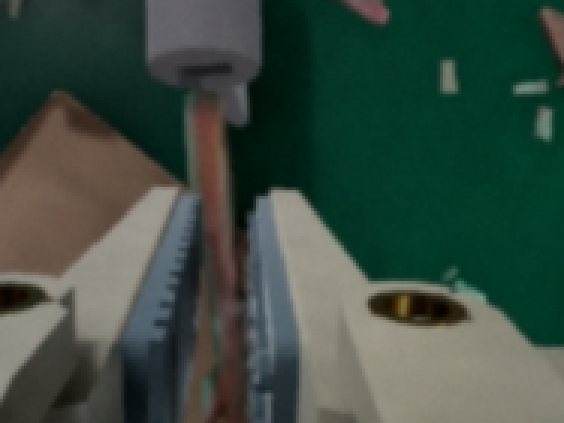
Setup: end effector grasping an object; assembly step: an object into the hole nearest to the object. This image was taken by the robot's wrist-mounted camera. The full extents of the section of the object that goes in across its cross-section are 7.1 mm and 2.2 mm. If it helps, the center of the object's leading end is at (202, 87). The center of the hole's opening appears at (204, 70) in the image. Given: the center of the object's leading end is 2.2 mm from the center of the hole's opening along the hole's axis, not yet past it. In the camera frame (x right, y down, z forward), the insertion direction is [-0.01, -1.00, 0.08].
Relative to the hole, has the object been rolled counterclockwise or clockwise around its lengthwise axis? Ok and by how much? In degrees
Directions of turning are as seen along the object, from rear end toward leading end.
Can't tell exactly from this view: somewhere between 11.0 degrees clockwise and 21.0 degrees counterclockwise. A closer look or another angle would help.
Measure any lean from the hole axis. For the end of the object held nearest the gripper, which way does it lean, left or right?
right
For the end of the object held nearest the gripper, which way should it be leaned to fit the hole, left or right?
left
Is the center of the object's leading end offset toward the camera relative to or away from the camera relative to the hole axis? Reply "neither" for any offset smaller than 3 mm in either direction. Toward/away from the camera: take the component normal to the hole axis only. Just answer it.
neither
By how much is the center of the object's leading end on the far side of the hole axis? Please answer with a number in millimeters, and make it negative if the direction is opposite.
1.7
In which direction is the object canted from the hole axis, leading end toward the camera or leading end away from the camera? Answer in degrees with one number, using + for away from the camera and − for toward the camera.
-0.6
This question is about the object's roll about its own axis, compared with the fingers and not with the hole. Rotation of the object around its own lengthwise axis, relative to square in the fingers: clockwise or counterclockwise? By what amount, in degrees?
Hard to tell from this view: somewhere between 10.0 degrees clockwise and 22.0 degrees counterclockwise. I'd look again from closer, or from another side.
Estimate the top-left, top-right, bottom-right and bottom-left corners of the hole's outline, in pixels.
(173, 67), (229, 63), (234, 72), (179, 76)
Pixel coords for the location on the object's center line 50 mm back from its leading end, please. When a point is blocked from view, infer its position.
(235, 406)
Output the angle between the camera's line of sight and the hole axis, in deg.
69.9 degrees
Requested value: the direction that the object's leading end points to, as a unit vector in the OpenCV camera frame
[-0.11, -0.99, 0.06]
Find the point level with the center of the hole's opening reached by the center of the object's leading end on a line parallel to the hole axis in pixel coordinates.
(202, 74)
